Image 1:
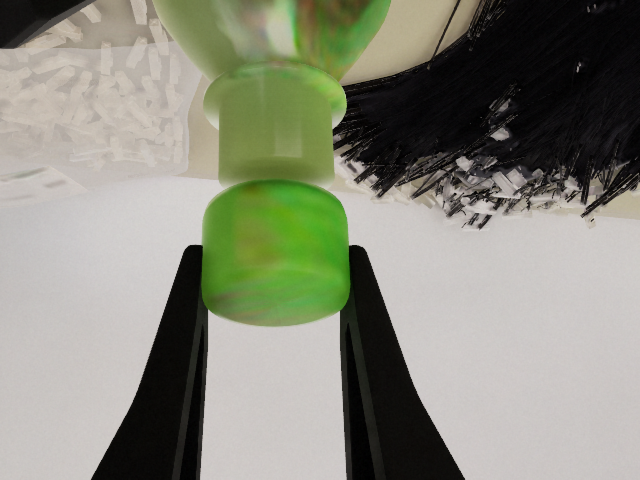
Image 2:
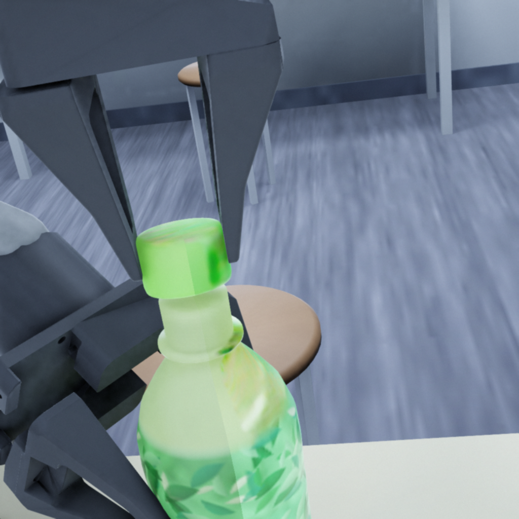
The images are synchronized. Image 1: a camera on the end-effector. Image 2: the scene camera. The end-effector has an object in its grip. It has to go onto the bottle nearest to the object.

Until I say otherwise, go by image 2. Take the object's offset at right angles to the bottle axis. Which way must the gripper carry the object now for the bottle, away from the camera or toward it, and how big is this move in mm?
Away from the camera, 3.7 mm.
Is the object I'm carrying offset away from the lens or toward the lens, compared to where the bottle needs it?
It's offset toward the lens.
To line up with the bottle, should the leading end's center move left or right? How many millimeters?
0.4 mm right
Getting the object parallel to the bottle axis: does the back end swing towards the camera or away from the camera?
towards
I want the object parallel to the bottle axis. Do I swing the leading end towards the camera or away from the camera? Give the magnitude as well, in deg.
10° away
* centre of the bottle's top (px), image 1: [276, 180]
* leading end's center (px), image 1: [275, 219]
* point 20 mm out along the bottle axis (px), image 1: [277, 271]
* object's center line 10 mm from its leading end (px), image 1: [275, 261]
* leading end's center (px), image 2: [188, 282]
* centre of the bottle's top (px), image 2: [192, 295]
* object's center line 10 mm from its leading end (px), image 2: [183, 254]
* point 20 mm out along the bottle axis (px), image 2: [182, 244]
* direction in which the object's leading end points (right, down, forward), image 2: [0.16, 0.94, 0.30]
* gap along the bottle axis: 7.3 mm
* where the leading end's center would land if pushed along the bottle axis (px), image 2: [192, 300]
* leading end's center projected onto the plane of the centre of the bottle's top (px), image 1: [275, 187]
